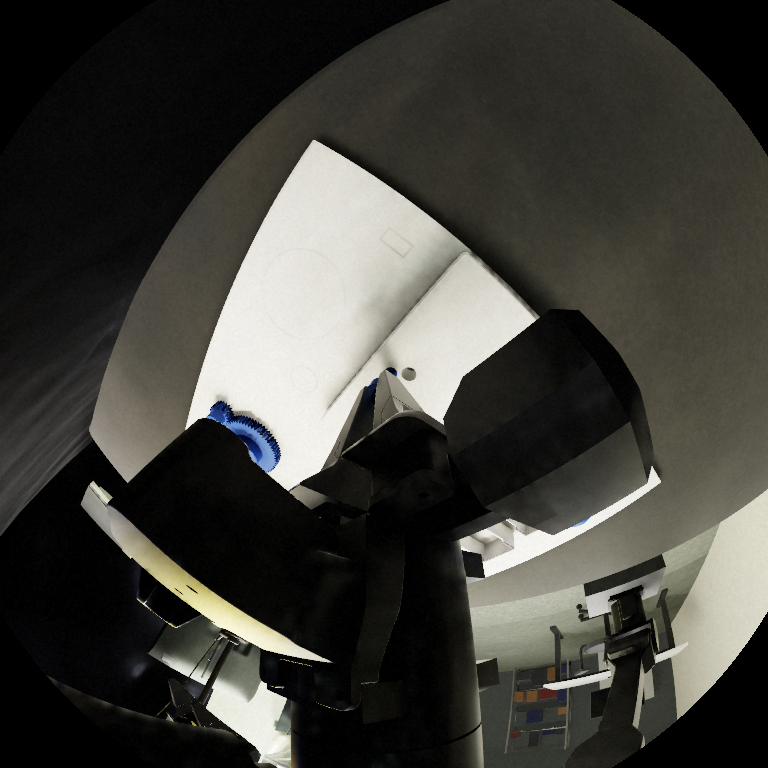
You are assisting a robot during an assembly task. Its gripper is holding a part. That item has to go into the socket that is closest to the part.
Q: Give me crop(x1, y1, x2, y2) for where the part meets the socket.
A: crop(330, 320, 430, 420)
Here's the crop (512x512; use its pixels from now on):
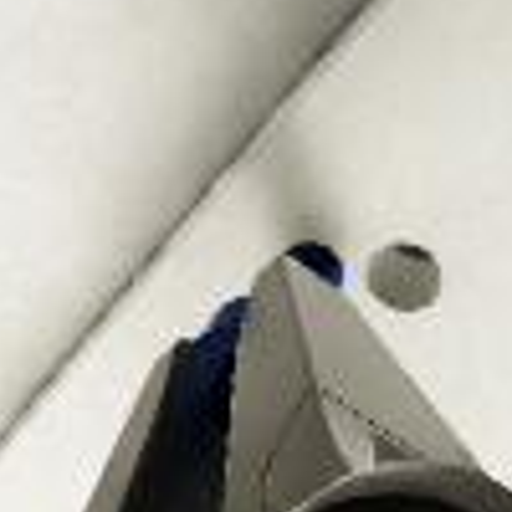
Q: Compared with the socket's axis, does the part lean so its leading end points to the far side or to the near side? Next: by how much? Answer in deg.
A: Hard to tell from this view: probably between 4° to the near side and 33° to the far side. I'd look again from closer, or from another side.
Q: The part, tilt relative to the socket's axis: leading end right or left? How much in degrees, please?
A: Hard to tell from this view: somewhere between 7° left and 30° right. I'd look again from closer, or from another side.
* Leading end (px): (312, 272)
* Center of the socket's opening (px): (403, 277)
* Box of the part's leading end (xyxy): [278, 239, 345, 303]
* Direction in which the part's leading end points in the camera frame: [0.27, -0.42, 0.87]
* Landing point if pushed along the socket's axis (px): (315, 264)
